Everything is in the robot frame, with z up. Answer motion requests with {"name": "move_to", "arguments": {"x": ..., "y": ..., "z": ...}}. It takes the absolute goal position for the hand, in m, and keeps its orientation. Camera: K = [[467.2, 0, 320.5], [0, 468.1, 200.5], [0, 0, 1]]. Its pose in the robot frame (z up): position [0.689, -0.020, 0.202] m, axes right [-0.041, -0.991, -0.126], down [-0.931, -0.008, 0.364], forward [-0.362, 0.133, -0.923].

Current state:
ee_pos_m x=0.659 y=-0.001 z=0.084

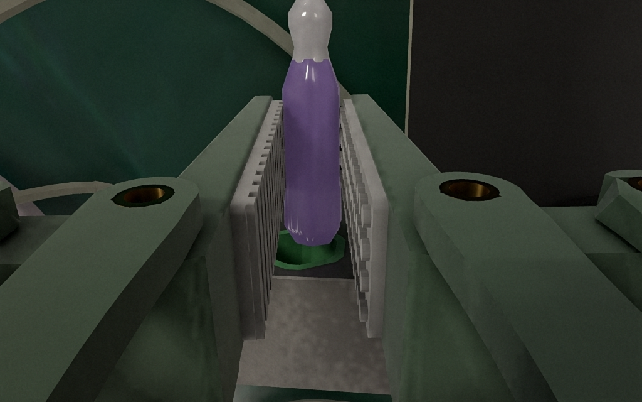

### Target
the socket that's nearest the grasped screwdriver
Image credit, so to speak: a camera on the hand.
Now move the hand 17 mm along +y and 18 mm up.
{"name": "move_to", "arguments": {"x": 0.659, "y": 0.016, "z": 0.102}}
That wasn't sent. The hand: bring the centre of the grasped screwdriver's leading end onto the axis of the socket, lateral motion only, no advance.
{"name": "move_to", "arguments": {"x": 0.659, "y": 0.003, "z": 0.084}}
